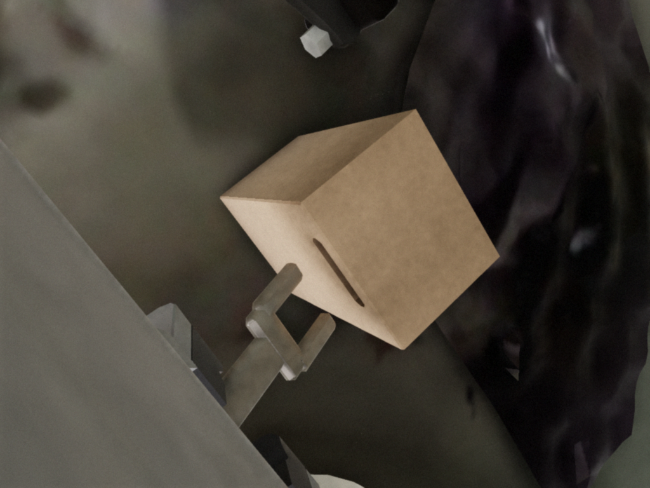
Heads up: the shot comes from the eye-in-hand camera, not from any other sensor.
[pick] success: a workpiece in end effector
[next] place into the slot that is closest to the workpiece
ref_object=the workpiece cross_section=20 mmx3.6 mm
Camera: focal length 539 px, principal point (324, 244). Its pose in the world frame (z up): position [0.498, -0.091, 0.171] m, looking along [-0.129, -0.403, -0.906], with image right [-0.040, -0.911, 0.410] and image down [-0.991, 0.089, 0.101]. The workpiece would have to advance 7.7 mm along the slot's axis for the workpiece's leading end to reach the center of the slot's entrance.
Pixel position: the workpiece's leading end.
(313, 293)

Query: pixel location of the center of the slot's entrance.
(338, 273)

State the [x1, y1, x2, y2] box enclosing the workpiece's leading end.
[289, 259, 337, 325]

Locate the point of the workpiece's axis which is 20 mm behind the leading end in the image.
(266, 355)

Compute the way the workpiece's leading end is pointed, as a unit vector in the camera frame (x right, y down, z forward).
[0.48, -0.58, 0.66]

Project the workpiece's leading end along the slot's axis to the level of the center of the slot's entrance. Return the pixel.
(337, 272)

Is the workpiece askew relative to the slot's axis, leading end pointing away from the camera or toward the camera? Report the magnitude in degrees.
26.1° away

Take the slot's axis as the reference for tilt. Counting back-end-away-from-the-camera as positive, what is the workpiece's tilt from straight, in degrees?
-26.1 degrees

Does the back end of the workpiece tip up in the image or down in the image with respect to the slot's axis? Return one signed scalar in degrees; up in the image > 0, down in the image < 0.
-9.2

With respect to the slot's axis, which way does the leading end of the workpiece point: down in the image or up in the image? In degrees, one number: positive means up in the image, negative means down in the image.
9.2

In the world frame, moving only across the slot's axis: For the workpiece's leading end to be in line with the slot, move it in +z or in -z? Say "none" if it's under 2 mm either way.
none

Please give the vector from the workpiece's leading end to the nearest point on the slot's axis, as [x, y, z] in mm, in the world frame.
[-0.2, -0.1, 0.4]

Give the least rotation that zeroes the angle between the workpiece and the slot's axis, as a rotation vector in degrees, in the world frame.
[-23, -15, 2]

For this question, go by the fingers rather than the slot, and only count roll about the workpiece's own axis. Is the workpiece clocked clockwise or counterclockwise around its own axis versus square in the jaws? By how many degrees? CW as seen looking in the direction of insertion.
0.5° clockwise
